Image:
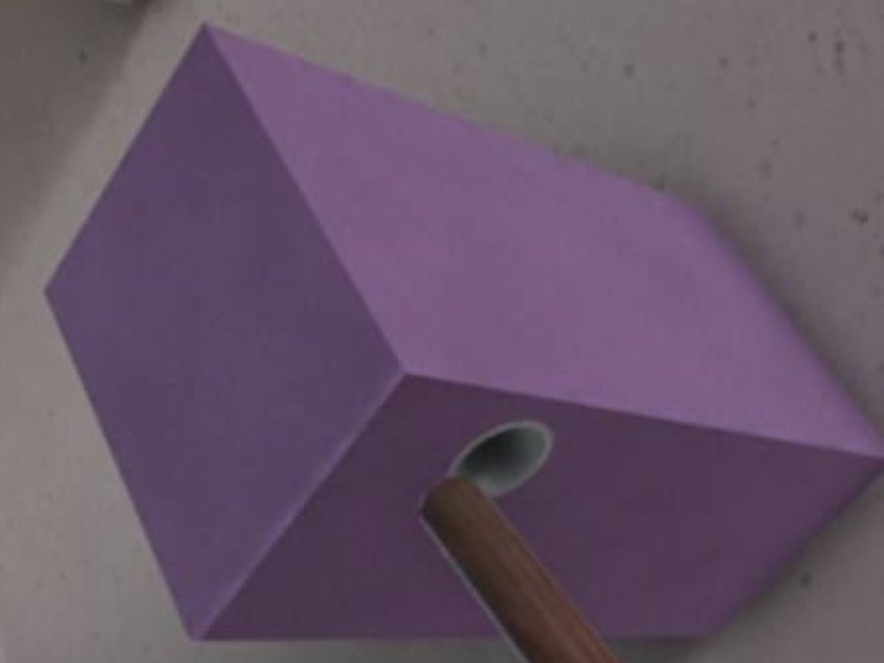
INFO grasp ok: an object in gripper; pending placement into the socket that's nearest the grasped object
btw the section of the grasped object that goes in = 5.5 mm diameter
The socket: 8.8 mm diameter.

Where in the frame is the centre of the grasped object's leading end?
[441, 491]

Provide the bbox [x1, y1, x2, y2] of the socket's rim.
[453, 426, 545, 495]

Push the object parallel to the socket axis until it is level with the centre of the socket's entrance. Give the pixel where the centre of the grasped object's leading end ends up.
[381, 384]

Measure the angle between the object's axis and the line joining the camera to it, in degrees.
68.1°

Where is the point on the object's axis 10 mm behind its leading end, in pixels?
[522, 598]

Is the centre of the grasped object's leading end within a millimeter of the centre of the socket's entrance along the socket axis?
No

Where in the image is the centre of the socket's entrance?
[499, 461]

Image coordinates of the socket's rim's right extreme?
[543, 436]

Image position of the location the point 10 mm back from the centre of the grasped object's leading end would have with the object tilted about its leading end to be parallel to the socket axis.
[502, 600]

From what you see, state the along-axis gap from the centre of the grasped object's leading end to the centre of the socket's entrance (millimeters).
11 mm

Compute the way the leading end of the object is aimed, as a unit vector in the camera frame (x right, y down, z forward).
[-0.60, -0.74, 0.32]

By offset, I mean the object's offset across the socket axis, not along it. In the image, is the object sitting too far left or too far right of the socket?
Left

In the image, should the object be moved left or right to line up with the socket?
Right

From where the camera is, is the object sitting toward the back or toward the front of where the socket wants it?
front

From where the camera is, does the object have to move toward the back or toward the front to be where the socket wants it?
back

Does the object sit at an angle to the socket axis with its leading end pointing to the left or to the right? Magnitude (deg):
Left, 7.0°

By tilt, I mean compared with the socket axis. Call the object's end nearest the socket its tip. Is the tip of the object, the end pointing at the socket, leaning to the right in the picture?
No

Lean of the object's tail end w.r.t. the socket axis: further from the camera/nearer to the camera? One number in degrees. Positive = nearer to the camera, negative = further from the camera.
-9.4

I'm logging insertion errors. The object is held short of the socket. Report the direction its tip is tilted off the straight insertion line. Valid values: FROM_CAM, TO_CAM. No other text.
TO_CAM
